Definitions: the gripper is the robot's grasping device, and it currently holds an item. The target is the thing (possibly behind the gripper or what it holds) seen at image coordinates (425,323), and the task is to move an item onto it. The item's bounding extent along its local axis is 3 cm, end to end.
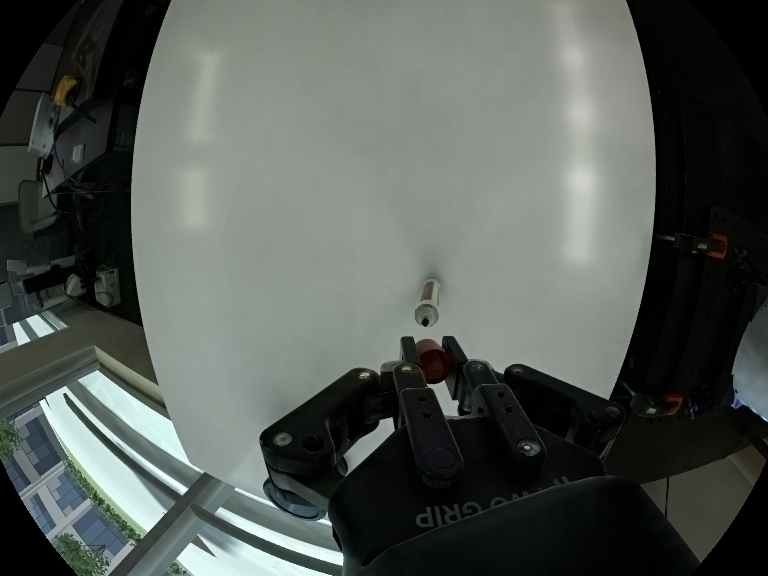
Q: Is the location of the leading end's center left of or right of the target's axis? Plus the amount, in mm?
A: 3.8 mm right
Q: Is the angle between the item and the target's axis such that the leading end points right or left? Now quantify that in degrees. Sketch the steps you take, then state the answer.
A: Leading end at (426, 353)
30 mm back along its center line: (435, 370)
If it were straight, that would be at (422, 378)
The difference has a component of 11.0 px right
At about 1.97 px/mm, that's 11.0 / 1.97 = 5.6 mm
Its back end leans asin(5.6 / 30) = 11° that way, so its leading end points left
=> 11° left
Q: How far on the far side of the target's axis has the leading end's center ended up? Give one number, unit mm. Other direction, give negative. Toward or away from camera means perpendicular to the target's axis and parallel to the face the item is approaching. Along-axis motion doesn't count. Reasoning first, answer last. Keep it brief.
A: Leading end at (426, 353), target at (425, 323)
Gap along the axis ≈ 21.6 mm
Pushed straight on, it lands at (428, 339)
Its miss has a component of 14.5 px away from the camera
Scale that way ≈ 1.39 px/mm
Offset = 14.5 / 1.39 = 10.4 mm
=> 10.4
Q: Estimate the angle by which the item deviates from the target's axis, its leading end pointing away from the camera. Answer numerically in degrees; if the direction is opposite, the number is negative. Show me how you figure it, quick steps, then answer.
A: Leading end at (426, 353)
30 mm back along its center line: (435, 370)
If it were straight, that would be at (422, 378)
The difference has a component of 9.3 px toward the camera
At about 1.69 px/mm, that's 9.3 / 1.69 = 5.5 mm
Its back end leans asin(5.5 / 30) = 11° that way, so its leading end points away from the camera
=> 11
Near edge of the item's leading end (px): (428, 338)
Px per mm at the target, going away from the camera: 1.4
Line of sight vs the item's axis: 19°
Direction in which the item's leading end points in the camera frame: [-0.01, -0.07, 1.00]
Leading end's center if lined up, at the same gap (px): (422, 336)
